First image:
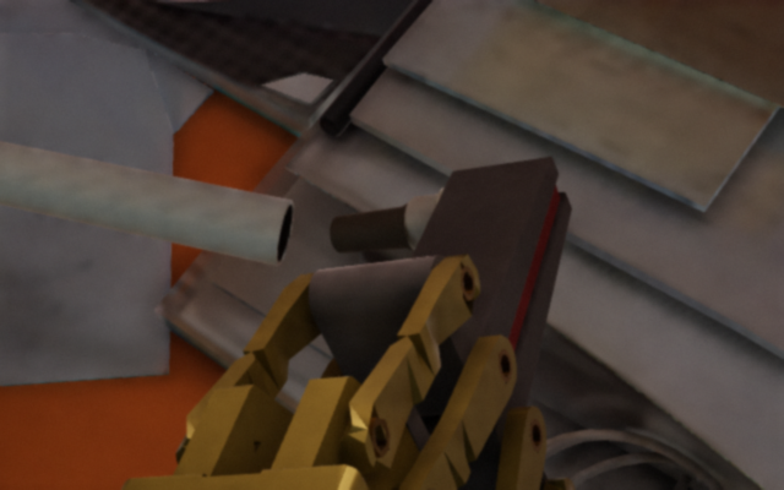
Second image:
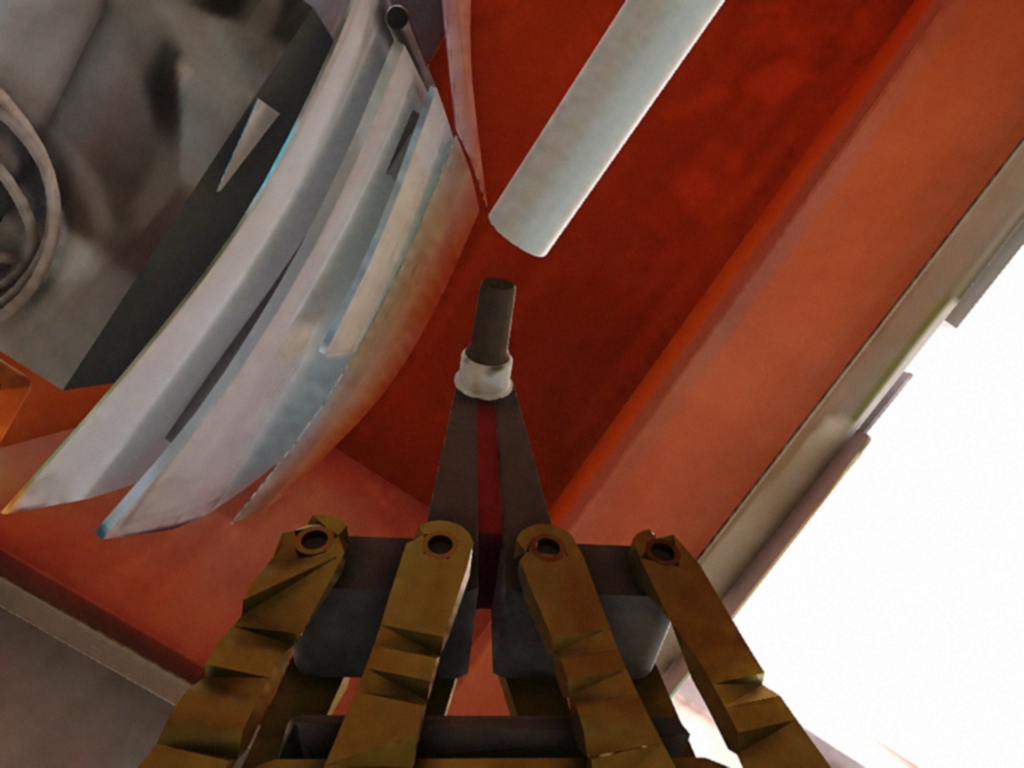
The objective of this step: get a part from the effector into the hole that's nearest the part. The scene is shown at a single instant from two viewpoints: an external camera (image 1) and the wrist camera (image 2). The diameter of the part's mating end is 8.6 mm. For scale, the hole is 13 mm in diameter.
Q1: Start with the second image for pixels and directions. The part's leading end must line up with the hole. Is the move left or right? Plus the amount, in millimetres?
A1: 2.4 mm left

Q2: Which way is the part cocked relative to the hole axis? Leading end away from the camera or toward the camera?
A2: Toward

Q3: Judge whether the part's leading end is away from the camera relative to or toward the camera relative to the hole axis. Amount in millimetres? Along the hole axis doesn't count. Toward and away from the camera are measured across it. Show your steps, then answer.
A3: The second image: leading end at (498, 283), hole at (517, 235)
The first image: leading end at (336, 235), hole at (285, 233)
Let g be the gap along the axis, d the offset away from the second image's camera, and s the offset to the right in the second image
s ≈ 2.4 mm
In the second image it looks 11.2 mm out along the axis: 0.97 g - 0.25 d = 11.2
In the first image it looks -1.9 mm across the axis (down is positive): -0.84 d - 0.55 s = -1.9
Solving: g = 11.7 mm, d = 0.7 mm
=> 0.7 mm away

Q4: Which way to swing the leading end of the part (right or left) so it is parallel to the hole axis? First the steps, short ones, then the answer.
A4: Leading end at (498, 283)
20 mm back along its center line: (487, 358)
If it were straight, that would be at (455, 348)
The difference has a component of 32.5 px right
At about 4.09 px/mm, that's 32.5 / 4.09 = 7.9 mm
Its rear end leans asin(7.9 / 20) = 23° that way, so its leading end points left
=> Right
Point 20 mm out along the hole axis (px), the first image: (372, 251)
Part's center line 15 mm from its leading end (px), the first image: (398, 228)
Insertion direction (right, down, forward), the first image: [-0.97, -0.20, 0.12]
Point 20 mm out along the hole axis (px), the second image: (470, 306)
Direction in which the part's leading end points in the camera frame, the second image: [0.15, -0.84, -0.53]
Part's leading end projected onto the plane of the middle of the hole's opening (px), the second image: (526, 241)
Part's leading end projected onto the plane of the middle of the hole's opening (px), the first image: (285, 224)

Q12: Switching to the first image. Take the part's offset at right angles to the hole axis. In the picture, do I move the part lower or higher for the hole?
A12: Move it lower in the picture.

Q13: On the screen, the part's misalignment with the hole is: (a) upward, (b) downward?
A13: (a) upward
